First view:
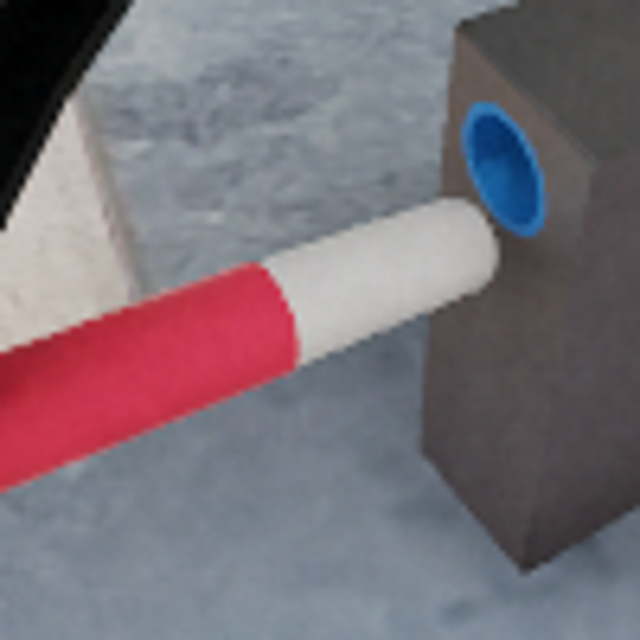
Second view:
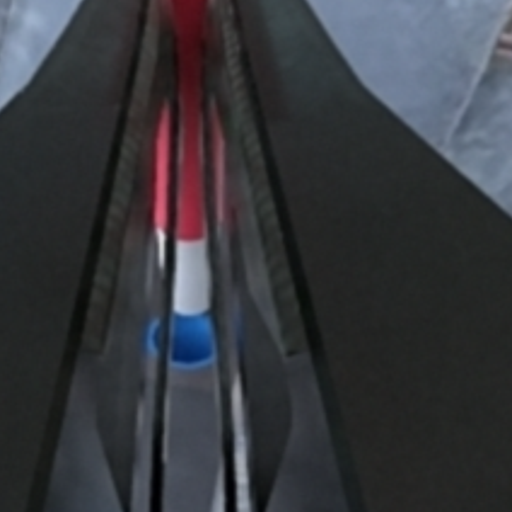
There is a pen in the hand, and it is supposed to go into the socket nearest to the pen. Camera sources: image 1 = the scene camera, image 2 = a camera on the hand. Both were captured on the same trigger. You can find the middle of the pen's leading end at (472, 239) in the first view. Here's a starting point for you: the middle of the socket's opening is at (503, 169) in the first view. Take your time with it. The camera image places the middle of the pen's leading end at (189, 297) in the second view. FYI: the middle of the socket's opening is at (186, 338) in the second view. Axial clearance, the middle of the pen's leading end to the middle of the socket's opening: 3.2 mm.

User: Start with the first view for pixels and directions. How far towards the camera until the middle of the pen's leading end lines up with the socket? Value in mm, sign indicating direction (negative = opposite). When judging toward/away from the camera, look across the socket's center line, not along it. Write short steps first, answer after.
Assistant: The first view: leading end at (472, 239), socket at (503, 169)
The second view: leading end at (189, 297), socket at (186, 338)
Let g be the gap along the axis, d the offset away from the first view's camera, and s the offset downward in the first view
s ≈ 4.2 mm
In the first view it looks 4.7 mm out along the axis: 0.88 g + 0.47 d - 0.01 s = 4.7
In the second view it looks -0.1 mm across the axis (right is positive): 0.72 d - 0.69 s = -0.1
Solving: g = 3.3 mm, d = 3.9 mm
Answer: 3.9

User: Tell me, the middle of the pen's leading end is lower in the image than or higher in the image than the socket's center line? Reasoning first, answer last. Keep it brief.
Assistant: Leading end at (472, 239), socket at (503, 169)
Gap along the axis ≈ 3.2 mm
Pushed straight in, it lands at (503, 225)
Its miss has a component of 51.2 px toward the bottom of the picture
Scale that way ≈ 12.08 px/mm
Offset = 51.2 / 12.08 = 4.2 mm
Answer: lower

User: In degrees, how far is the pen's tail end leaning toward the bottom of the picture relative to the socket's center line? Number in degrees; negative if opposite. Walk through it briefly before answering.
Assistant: Leading end at (472, 239)
30 mm back along its center line: (157, 360)
If it were straight, that would be at (152, 387)
The difference has a component of 23.0 px toward the top of the picture
At about 13.69 px/mm, that's 23.0 / 13.69 = 1.7 mm
Its tail end leans asin(1.7 / 30) = 3° that way, so its leading end points toward the bottom of the picture
Answer: -3

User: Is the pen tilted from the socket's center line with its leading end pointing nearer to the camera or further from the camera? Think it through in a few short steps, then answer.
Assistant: If it were straight, the pen would be seen about 64° from end-on
It's seen about 56° from end-on
Its tail end leans 64 - 56 = 8° nearer to the camera, so its leading end points further from the camera
Answer: further
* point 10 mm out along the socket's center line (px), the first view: (401, 214)
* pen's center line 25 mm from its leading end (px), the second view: (188, 195)
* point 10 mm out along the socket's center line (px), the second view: (190, 296)
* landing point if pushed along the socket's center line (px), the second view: (188, 311)

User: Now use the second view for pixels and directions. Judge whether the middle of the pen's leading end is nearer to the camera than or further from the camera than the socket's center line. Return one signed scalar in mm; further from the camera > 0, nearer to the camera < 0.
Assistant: 5.8

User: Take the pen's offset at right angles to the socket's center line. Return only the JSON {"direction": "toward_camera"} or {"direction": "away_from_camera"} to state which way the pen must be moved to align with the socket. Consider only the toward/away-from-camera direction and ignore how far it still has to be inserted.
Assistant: {"direction": "toward_camera"}

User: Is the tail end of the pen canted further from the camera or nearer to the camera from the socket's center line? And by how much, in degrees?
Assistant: 8° nearer
